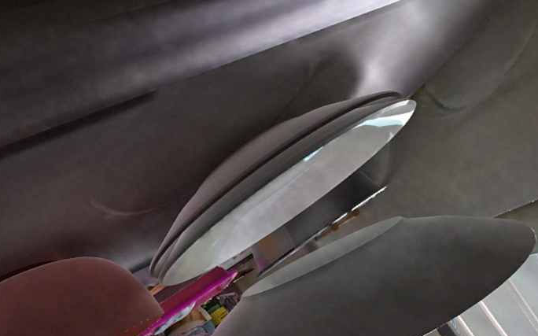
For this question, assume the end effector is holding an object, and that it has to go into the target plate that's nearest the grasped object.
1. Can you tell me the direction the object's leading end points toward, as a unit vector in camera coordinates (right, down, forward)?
[-0.45, -0.89, -0.02]
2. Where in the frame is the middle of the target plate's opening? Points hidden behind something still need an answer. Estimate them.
(284, 206)
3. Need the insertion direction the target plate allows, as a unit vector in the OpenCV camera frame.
[-0.57, -0.82, 0.05]
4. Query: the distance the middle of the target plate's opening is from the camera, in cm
24.6 cm
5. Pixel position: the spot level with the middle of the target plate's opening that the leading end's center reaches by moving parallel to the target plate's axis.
(279, 200)
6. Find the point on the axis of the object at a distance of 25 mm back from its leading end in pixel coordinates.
(336, 292)
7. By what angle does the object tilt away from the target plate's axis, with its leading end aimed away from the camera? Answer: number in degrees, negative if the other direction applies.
-3
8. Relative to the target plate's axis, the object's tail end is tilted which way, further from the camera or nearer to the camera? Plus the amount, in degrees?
Further, 3°
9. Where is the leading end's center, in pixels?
(318, 255)
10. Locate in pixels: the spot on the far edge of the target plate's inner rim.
(292, 217)
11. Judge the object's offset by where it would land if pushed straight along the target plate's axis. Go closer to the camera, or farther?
Farther.
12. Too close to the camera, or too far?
Too close.
